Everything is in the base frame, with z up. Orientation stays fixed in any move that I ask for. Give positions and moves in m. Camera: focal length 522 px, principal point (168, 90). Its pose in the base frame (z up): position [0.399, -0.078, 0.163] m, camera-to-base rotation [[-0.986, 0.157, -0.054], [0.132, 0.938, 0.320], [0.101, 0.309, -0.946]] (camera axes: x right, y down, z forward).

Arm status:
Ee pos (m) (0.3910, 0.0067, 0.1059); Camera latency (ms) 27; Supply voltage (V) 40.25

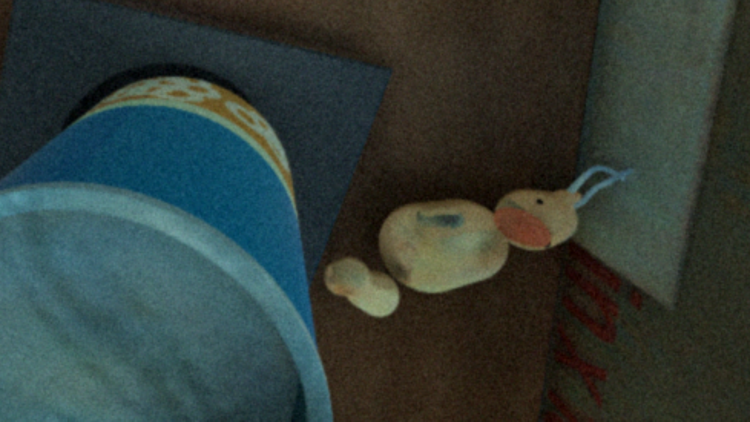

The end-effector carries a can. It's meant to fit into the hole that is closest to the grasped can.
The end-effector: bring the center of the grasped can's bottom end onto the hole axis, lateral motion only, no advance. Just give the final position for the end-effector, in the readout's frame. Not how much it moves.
(0.3931, 0.0051, 0.1059)

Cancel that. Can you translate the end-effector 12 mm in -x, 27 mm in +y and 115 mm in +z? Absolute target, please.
(0.3790, 0.0337, 0.2209)

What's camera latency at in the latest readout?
27 ms
